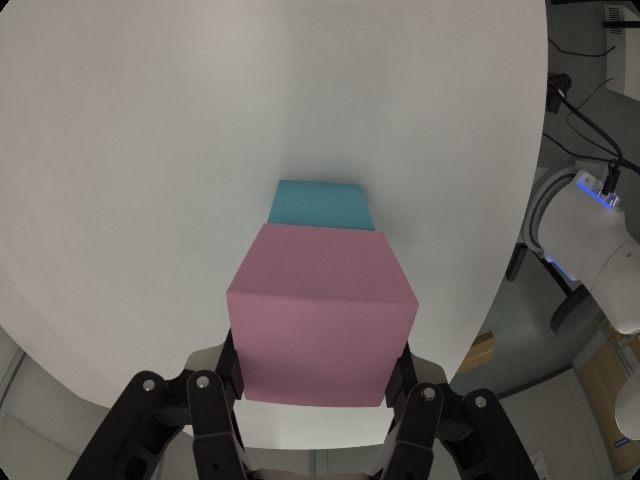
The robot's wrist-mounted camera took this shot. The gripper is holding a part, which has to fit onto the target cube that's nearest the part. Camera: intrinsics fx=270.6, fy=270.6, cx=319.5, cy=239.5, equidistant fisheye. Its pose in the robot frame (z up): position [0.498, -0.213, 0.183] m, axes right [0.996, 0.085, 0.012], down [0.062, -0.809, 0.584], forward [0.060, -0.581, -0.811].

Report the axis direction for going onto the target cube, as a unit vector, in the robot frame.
[0.00, 0.00, -1.00]
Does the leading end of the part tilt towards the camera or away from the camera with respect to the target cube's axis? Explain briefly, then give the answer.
If it were straight, the part would be seen about 44° from end-on
It's seen about 32° from end-on
Its tail end leans 44 - 32 = 12° towards the camera, so its leading end points away from the camera
Answer: away
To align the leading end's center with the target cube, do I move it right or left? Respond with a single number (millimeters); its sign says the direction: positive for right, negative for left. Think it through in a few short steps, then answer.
Leading end at [319, 278], target cube at [317, 268]
Gap along the axis ≈ 15.6 mm
Pushed straight on, it lands at [319, 260]
Its miss has a component of 1.4 px right
Scale that way ≈ 1.68 px/mm
Offset = 1.4 / 1.68 = 0.8 mm
Answer: -0.8
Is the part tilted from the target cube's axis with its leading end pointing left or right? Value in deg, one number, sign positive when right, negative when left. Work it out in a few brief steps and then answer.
Leading end at [319, 278]
50 mm back along its center line: [317, 345]
If it were straight, that would be at [320, 360]
The difference has a component of 2.6 px left
At about 2.48 px/mm, that's 2.6 / 2.48 = 1.0 mm
Its tail end leans asin(1.0 / 50) = 1° that way, so its leading end points right
Answer: 1
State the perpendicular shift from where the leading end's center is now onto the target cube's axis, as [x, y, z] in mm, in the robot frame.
[-0.3, -6.4, 0.0]
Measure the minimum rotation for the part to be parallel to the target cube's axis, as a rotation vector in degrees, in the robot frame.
[12, 2, 0]
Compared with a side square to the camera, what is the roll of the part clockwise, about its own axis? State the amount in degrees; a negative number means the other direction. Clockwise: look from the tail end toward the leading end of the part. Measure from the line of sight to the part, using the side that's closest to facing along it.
3
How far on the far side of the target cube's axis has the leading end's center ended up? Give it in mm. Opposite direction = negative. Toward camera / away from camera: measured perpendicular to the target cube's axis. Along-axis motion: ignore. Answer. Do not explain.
-6.4
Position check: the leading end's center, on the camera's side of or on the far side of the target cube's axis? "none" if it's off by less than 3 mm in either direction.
camera's side
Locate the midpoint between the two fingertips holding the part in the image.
[318, 316]
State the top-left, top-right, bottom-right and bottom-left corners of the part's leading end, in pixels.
[263, 222], [383, 230], [365, 322], [265, 316]
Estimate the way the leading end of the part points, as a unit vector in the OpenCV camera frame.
[0.01, -0.41, 0.91]
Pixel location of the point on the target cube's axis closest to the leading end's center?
[318, 286]
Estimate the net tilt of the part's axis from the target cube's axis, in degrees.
12
